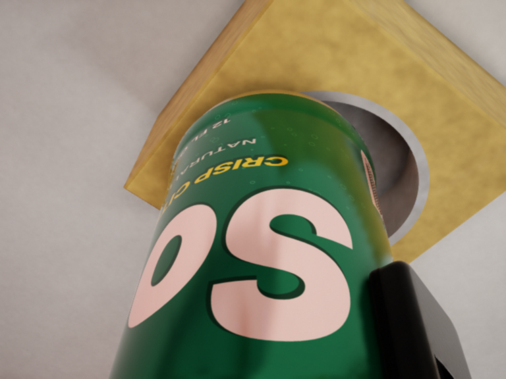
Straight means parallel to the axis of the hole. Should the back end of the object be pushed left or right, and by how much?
Left, 3.8°
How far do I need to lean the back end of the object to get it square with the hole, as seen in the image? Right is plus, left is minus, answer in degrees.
-3.8°
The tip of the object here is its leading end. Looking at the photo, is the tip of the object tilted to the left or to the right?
To the left.
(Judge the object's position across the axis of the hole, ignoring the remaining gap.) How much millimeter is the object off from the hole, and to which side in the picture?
13.6 mm to the left
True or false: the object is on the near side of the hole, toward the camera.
True
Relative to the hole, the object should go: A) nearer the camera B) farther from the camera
B
